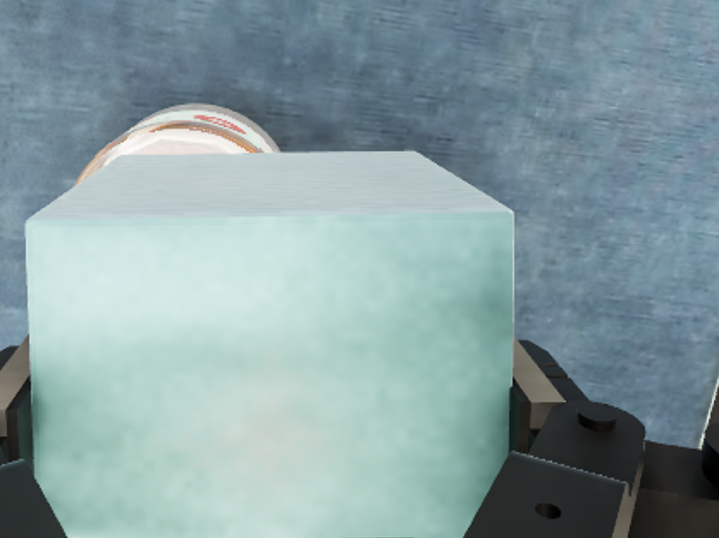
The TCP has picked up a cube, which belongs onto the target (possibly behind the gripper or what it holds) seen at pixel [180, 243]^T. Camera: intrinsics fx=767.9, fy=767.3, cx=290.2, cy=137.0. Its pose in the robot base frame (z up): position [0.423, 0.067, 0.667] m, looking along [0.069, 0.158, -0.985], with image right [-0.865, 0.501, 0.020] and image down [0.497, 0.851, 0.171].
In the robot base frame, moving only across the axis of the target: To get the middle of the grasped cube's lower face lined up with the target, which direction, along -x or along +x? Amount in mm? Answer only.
+x, 34 mm
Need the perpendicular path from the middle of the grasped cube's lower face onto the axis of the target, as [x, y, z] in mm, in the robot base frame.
[34.4, -4.5, 0.0]
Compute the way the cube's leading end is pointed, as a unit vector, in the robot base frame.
[0.05, 0.07, -1.00]
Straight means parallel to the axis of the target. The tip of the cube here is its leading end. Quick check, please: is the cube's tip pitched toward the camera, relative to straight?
No
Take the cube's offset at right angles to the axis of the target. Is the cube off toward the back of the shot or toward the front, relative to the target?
Toward the front
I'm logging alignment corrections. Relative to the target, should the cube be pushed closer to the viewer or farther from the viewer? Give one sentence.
It should be pushed farther from the viewer.
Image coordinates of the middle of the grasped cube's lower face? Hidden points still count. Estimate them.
(268, 301)
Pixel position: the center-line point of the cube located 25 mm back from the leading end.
(268, 338)
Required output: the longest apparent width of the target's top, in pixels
242 px
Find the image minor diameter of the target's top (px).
228 px
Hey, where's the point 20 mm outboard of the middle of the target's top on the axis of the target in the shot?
(172, 261)
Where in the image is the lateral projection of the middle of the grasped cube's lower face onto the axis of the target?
(135, 355)
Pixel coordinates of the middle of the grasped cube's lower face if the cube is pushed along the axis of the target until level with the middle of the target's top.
(270, 206)
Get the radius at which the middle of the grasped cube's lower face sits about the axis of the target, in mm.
35 mm
